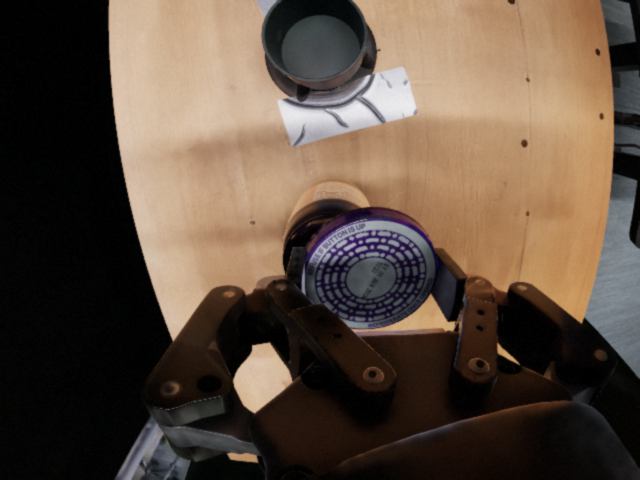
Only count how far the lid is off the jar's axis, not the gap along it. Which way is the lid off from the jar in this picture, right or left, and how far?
Right, 21 mm
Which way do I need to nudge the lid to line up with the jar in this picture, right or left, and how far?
Left, 21 mm
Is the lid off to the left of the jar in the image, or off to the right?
It's off to the right.
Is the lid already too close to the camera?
Yes
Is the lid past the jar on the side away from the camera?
No
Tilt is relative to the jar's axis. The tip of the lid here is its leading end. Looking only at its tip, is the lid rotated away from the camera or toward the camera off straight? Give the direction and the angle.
Toward the camera, 9°
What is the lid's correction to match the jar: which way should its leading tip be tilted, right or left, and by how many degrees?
Right, 2 degrees
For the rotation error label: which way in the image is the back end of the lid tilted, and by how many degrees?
Right, 2°
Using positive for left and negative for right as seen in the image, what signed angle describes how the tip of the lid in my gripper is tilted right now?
2°
